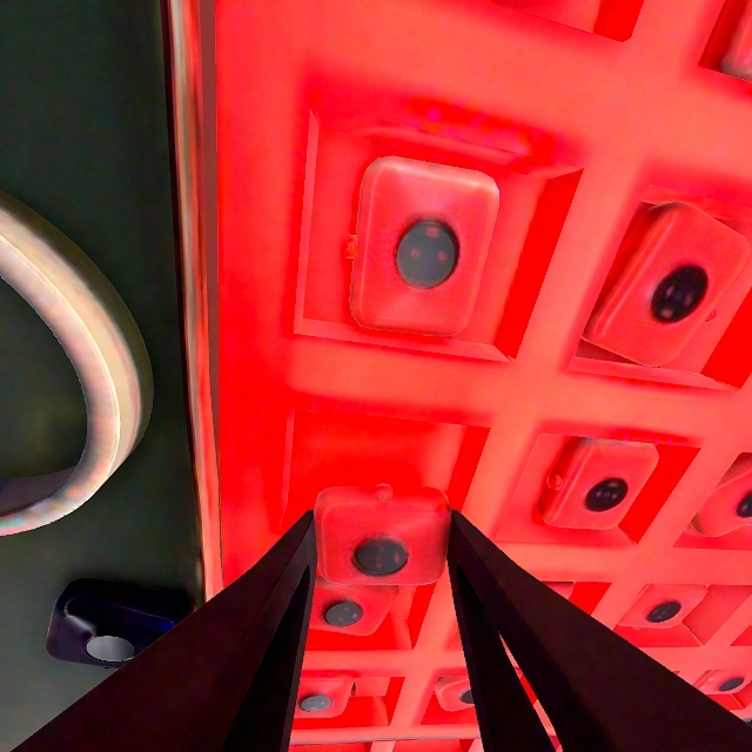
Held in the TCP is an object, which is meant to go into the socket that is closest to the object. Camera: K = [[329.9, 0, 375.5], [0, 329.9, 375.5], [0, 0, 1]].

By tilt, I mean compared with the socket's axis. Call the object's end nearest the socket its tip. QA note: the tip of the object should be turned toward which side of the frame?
Left

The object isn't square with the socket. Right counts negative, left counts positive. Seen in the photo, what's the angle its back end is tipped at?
5°

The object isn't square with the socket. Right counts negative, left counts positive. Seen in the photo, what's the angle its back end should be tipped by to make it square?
-5°

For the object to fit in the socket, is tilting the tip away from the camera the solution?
No

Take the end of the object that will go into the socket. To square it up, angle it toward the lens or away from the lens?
Toward the lens

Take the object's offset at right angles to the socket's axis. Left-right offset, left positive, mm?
1.6 mm

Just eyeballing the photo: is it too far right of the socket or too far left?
It's too far left.

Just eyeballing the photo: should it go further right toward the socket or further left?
It should go further right.

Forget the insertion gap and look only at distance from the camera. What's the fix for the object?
Move it toward the camera.

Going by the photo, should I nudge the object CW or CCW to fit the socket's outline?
Nudge it 9° CW.
